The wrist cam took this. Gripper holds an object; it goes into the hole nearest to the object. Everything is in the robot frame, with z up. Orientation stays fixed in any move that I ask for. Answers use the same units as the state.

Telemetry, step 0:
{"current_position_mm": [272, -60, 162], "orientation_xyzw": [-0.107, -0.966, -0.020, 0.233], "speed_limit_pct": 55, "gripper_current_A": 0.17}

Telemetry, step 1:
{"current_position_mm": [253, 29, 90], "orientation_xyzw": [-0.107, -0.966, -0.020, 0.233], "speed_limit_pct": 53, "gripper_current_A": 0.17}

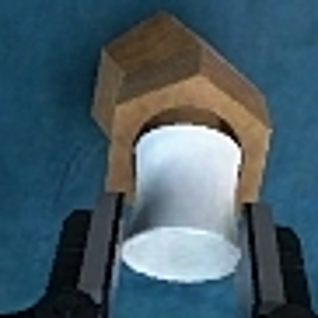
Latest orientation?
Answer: [-0.107, -0.966, -0.020, 0.233]
